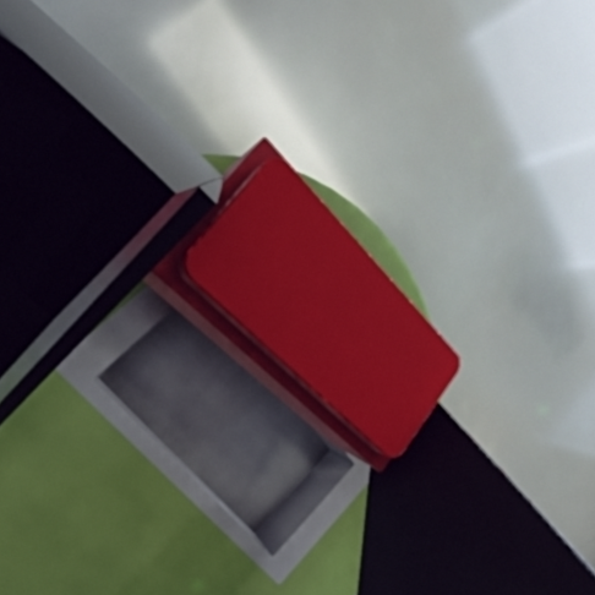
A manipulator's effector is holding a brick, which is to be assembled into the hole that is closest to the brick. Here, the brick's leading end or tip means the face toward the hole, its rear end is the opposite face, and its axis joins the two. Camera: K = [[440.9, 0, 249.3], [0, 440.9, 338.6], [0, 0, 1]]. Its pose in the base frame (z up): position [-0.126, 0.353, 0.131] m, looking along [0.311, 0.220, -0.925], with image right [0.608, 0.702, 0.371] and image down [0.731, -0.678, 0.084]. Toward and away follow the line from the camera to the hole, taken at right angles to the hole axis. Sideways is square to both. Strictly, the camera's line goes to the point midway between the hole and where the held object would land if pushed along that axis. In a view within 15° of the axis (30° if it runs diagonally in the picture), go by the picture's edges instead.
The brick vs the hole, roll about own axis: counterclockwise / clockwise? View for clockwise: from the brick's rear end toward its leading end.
Counterclockwise
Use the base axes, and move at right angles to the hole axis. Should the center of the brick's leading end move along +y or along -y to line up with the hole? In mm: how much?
-y, 25 mm
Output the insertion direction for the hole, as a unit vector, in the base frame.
[0.00, 0.00, -1.00]
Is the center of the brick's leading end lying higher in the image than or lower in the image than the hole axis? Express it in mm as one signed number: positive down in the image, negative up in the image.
-29
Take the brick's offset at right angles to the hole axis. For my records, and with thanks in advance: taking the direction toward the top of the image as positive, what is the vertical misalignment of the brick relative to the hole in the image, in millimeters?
+29 mm
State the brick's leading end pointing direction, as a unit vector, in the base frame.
[0.01, 0.02, -1.00]
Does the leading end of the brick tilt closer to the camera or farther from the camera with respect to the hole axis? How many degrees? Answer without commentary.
Farther, 0.8 deg
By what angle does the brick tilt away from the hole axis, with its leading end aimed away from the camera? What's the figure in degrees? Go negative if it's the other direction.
0.8
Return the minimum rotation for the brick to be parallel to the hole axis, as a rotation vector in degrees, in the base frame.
[-1, 0, 0]
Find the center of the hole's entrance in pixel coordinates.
(240, 427)
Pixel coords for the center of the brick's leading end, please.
(286, 315)
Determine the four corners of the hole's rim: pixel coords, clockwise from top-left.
(92, 379), (205, 280), (355, 464), (272, 557)
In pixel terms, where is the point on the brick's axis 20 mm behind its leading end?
(331, 320)
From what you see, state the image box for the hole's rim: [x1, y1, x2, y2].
[92, 280, 355, 557]
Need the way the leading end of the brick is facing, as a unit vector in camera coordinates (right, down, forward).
[-0.36, -0.09, 0.93]
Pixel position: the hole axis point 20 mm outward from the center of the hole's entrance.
(276, 454)
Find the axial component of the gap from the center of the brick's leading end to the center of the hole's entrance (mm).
4 mm
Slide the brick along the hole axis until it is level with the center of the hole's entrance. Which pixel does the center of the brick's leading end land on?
(277, 315)
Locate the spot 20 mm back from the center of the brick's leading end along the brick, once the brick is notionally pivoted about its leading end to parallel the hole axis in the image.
(332, 319)
